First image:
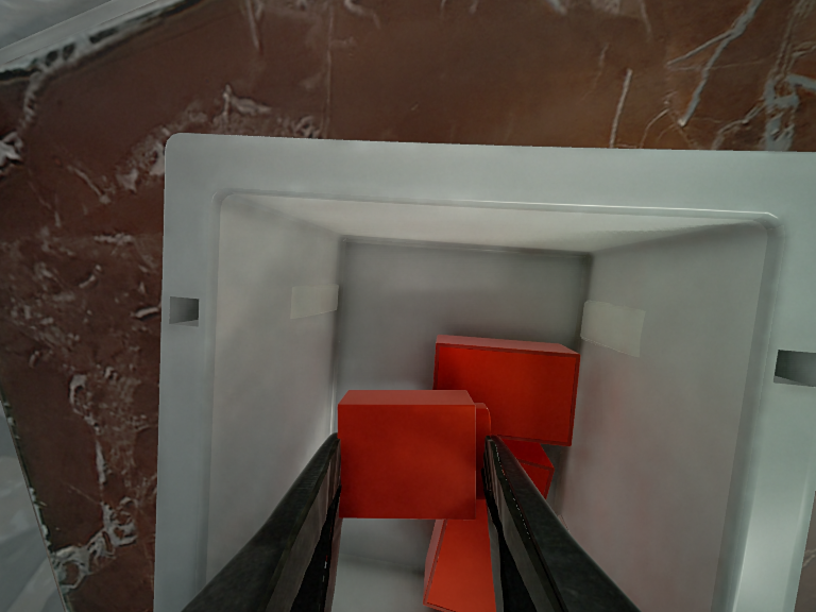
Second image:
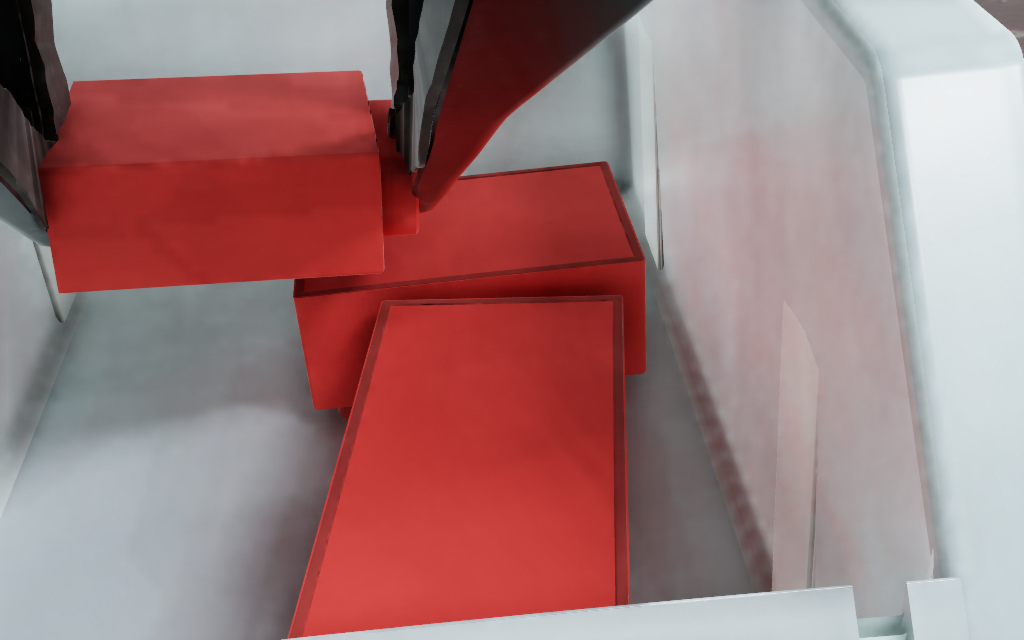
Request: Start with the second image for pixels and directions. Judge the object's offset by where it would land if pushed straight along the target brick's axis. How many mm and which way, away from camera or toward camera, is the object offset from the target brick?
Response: 11.9 mm toward the camera.
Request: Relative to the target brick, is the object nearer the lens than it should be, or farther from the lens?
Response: Nearer
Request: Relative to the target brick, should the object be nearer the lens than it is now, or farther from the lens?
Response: Farther
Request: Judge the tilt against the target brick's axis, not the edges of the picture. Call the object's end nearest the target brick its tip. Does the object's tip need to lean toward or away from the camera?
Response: It needs to lean away from the camera.
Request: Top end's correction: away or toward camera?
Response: toward
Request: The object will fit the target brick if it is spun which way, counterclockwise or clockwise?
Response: clockwise
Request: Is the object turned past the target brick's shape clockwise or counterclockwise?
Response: counterclockwise
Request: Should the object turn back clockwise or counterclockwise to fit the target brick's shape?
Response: clockwise
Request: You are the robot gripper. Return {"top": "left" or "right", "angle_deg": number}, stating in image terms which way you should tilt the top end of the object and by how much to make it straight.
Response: {"top": "left", "angle_deg": 5}
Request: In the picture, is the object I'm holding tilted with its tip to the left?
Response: Yes
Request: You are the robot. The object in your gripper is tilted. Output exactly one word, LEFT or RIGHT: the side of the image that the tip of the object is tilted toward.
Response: LEFT
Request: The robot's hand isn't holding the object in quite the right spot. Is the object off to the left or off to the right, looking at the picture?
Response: It's off to the left.
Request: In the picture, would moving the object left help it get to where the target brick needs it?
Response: No
